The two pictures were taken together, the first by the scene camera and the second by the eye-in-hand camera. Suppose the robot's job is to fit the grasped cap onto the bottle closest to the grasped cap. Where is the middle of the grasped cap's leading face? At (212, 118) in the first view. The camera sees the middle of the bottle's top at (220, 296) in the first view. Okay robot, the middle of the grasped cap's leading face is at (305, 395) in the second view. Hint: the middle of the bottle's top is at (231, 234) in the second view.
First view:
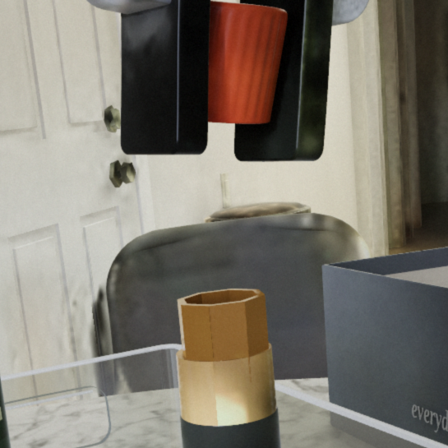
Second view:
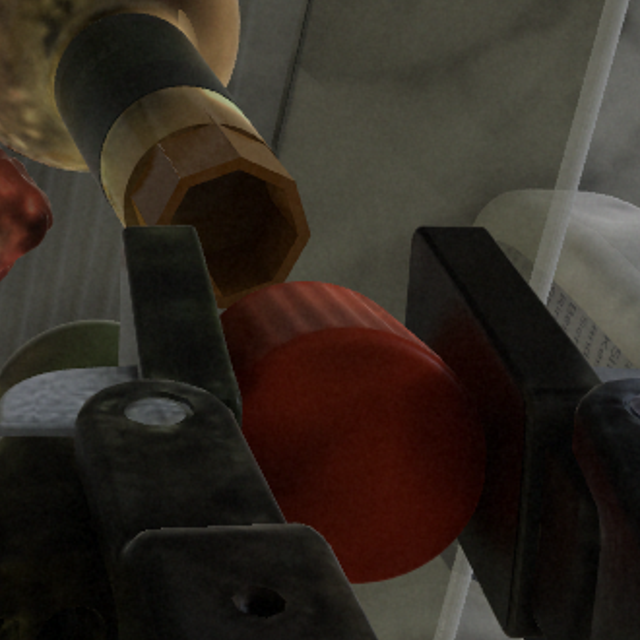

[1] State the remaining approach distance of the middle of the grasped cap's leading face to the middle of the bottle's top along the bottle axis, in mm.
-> 36.2 mm

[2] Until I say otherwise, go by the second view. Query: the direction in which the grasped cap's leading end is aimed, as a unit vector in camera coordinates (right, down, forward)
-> [-0.01, -0.13, 0.99]

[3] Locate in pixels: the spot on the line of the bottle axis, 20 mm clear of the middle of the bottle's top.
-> (281, 310)

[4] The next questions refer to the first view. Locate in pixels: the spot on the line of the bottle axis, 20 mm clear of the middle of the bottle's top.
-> (212, 200)

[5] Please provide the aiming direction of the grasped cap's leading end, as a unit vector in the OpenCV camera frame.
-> [-0.06, 0.93, 0.37]

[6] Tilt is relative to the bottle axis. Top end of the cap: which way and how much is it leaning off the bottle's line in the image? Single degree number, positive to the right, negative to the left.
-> 11°

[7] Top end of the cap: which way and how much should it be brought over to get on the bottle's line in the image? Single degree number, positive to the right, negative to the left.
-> -11°

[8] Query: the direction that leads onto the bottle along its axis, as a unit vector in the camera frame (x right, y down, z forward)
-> [0.12, 0.95, 0.28]

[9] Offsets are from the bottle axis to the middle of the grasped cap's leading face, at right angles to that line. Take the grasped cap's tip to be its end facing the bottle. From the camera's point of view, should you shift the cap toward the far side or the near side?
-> The near side

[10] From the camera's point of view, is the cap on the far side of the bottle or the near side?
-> The far side

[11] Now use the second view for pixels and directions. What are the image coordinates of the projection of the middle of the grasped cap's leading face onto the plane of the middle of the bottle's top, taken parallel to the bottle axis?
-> (210, 243)

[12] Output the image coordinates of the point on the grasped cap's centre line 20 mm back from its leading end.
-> (353, 475)

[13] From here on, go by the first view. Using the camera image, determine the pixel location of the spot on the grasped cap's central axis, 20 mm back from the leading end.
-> (222, 11)

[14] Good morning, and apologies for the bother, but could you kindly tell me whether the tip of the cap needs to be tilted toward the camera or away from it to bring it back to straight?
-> Toward

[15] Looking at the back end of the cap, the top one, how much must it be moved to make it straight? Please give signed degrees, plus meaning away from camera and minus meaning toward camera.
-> +4°

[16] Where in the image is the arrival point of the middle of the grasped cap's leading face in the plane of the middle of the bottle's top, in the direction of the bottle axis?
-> (226, 294)

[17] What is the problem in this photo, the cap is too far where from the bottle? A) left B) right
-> B

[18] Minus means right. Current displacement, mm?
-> -1.4 mm
